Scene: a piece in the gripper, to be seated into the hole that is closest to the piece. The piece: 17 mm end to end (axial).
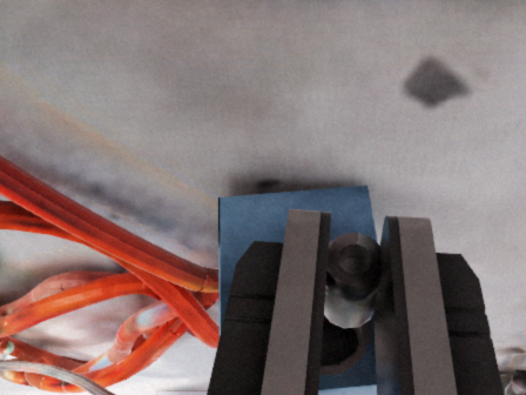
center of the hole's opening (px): (324,328)
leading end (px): (347,306)
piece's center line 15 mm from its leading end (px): (353,265)
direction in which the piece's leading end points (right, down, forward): [-0.02, 0.60, 0.80]
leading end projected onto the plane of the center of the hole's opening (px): (347,309)
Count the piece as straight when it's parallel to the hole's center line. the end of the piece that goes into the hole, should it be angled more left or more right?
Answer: right
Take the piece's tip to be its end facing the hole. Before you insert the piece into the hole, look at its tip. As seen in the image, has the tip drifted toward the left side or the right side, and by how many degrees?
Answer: The left side, 2 degrees
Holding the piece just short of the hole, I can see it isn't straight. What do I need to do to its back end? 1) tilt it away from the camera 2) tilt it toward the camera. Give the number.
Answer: 2
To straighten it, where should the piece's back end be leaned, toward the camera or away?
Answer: It should be leaned toward the camera.
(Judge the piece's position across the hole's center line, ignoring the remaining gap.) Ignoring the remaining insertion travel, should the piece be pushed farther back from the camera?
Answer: No.
